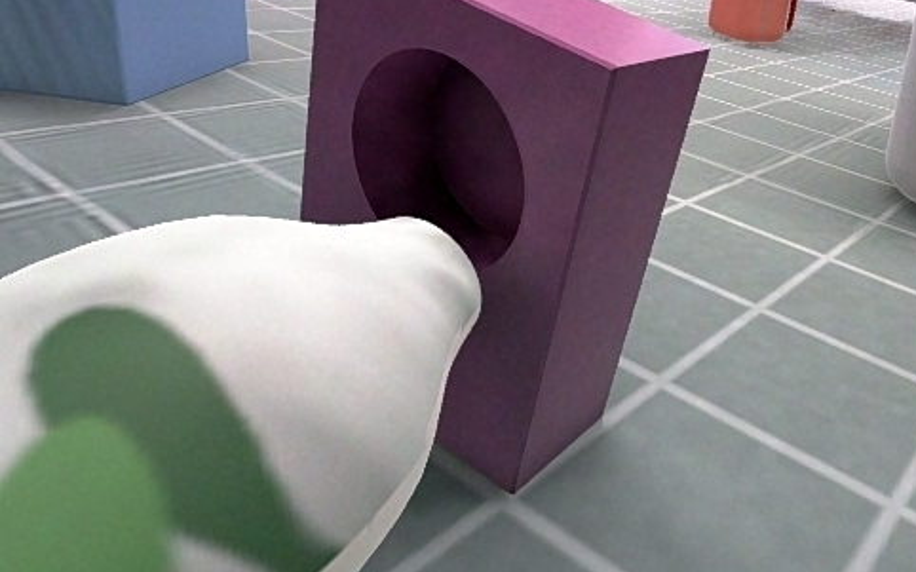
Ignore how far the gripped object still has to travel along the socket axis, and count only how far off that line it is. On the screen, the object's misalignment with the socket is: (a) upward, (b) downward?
(b) downward

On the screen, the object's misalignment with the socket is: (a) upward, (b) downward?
(b) downward

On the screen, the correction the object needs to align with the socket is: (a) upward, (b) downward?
(a) upward

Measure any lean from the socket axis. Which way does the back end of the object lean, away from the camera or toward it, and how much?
Toward the camera, 3 degrees.

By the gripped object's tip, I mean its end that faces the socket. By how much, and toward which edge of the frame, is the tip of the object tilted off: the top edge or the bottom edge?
8° toward the top edge

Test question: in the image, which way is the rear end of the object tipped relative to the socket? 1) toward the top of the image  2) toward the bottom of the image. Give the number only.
2
